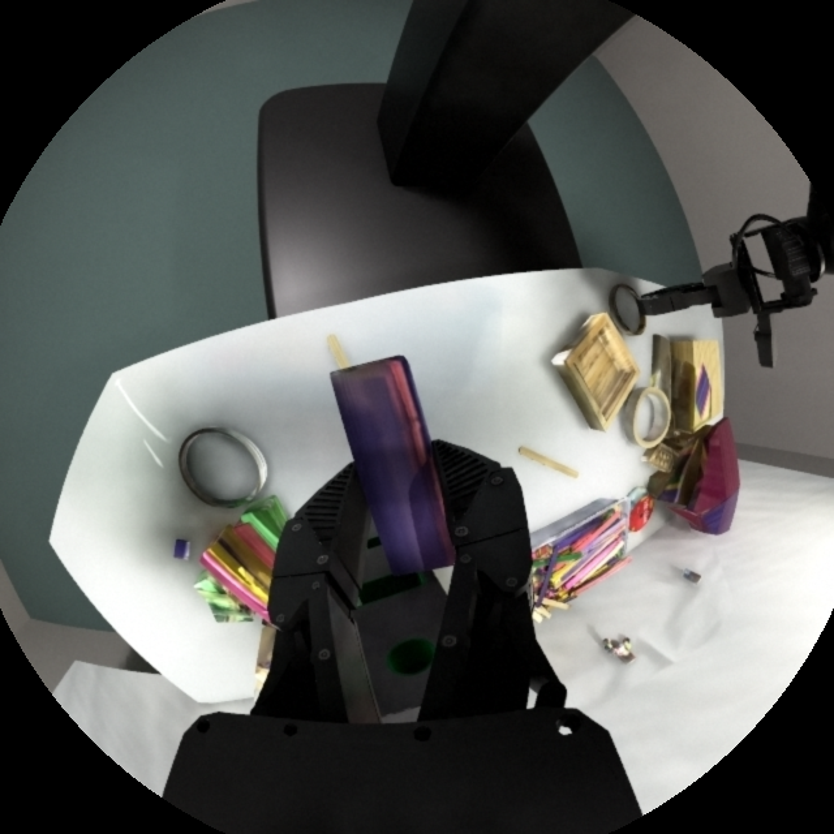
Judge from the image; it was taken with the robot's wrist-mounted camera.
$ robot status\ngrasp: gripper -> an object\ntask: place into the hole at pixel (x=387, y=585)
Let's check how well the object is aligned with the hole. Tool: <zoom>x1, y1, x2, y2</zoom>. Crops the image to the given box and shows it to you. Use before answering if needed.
<zoom>220, 250, 660, 690</zoom>
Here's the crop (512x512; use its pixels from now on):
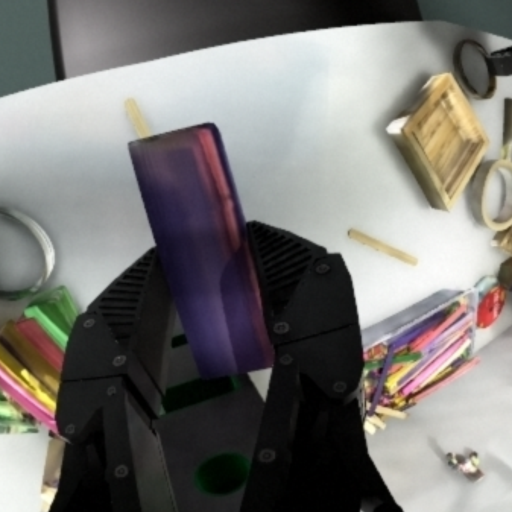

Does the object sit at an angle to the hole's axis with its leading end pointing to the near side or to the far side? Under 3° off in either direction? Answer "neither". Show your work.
If it were straight, the object would be seen about 55° from end-on
It's seen about 50° from end-on
Its rear end leans 55 - 50 = 5° to the near side, so its leading end points to the far side
Final answer: far side

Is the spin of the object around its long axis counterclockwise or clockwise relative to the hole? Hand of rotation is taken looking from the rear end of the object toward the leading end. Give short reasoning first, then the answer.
Across its leading end, its midline runs from (204, 370) to (281, 355)
Matched to the hole, that would run from (205, 377) to (278, 349)
So it's rolled about 16° clockwise
Final answer: clockwise

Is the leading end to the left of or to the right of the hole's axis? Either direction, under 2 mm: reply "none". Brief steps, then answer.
Leading end at (242, 363), hole at (194, 391)
Gap along the axis ≈ 9.4 mm
Pushed straight in, it lands at (246, 376)
Its miss has a component of 53.8 px right
Scale that way ≈ 1.87 px/mm
Offset = 53.8 / 1.87 = 28.8 mm
Final answer: right
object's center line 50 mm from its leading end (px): (217, 283)
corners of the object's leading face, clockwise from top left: (204, 359), (279, 344), (284, 367), (203, 382)
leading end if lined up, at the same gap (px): (189, 378)
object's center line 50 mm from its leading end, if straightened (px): (215, 280)
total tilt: 5°
